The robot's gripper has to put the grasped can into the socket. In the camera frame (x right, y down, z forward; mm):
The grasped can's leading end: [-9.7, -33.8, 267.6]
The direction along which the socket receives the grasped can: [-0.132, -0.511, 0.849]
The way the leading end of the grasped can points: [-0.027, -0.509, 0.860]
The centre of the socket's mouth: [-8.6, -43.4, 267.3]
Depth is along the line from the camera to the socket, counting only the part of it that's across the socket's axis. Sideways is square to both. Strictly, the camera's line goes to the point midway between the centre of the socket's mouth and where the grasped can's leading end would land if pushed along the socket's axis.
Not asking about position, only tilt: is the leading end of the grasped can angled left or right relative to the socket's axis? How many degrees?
6° right
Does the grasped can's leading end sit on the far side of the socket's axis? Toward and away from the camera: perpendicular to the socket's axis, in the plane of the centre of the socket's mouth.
yes
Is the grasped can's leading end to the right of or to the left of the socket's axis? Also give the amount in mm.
3.5 mm left
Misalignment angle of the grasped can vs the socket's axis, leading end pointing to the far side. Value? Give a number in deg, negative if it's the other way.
+2
